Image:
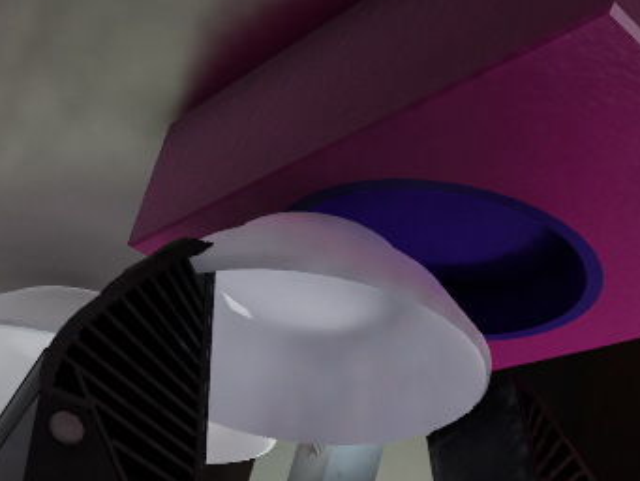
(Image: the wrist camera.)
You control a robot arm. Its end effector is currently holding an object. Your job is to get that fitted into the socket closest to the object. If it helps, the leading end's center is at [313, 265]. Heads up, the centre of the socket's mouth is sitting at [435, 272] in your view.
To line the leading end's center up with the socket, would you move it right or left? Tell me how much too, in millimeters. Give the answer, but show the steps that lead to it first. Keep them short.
Leading end at [313, 265], socket at [435, 272]
Gap along the axis ≈ 7.2 mm
Pushed straight in, it lands at [320, 234]
Its miss has a component of 120.3 px left
Scale that way ≈ 4.86 px/mm
Offset = 120.3 / 4.86 = 24.8 mm
Final answer: Right, 24.8 mm

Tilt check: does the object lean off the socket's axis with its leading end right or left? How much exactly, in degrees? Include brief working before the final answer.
Leading end at [313, 265]
20 mm back along its center line: [300, 353]
If it were straight, that would be at [291, 357]
The difference has a component of 9.0 px right
At about 5.3 px/mm, that's 9.0 / 5.3 = 1.7 mm
Its tail end leans asin(1.7 / 20) = 5° that way, so its leading end points left
Final answer: Left, 5°

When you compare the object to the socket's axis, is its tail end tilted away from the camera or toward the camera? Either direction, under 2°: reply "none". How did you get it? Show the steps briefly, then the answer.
If it were straight, the object would be seen about 64° from end-on
It's seen about 57° from end-on
Its tail end leans 64 - 57 = 7° toward the camera, so its leading end points away from the camera
Final answer: Toward

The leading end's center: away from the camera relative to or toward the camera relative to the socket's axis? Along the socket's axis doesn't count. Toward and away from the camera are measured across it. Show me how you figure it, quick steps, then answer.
Leading end at [313, 265], socket at [435, 272]
Gap along the axis ≈ 7.2 mm
Pushed straight in, it lands at [320, 234]
Its miss has a component of 15.3 px toward the camera
Scale that way ≈ 2.26 px/mm
Offset = 15.3 / 2.26 = 6.8 mm
Final answer: Toward
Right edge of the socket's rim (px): [581, 298]
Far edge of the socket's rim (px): [416, 329]
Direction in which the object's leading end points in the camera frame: [0.11, -0.75, 0.65]
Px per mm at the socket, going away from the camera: 2.2
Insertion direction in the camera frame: [0.20, -0.81, 0.55]
